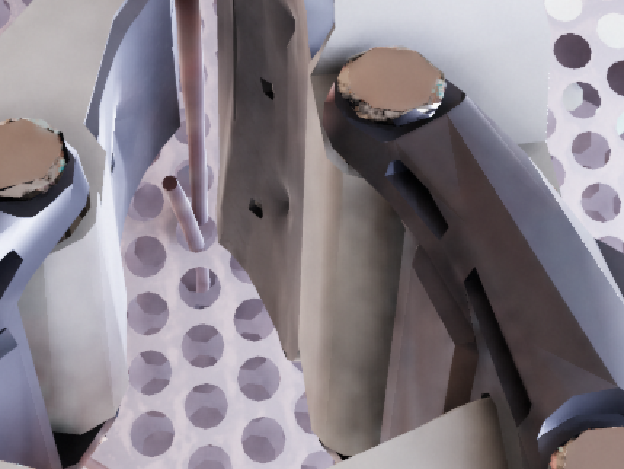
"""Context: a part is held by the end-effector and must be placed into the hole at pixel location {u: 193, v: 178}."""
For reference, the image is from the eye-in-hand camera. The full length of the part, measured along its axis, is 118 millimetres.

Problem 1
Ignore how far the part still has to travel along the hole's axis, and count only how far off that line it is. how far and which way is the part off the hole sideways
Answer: 1.5 mm right
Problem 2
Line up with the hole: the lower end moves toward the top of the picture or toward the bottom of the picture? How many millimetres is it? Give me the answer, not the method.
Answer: Up, 8.9 mm
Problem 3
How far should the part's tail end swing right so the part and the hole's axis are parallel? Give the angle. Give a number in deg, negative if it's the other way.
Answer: 0
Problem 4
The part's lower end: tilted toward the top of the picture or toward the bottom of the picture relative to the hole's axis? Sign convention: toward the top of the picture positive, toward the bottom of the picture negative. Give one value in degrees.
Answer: 0
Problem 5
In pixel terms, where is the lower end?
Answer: [200, 217]
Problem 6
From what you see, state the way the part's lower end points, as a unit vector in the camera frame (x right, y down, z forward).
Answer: [-0.03, 0.40, 0.91]
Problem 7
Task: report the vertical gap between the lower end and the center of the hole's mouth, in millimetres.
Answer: 4.1 mm
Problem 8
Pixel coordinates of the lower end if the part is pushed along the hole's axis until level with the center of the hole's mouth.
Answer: [200, 222]
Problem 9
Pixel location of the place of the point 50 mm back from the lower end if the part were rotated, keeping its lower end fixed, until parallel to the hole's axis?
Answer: [196, 136]
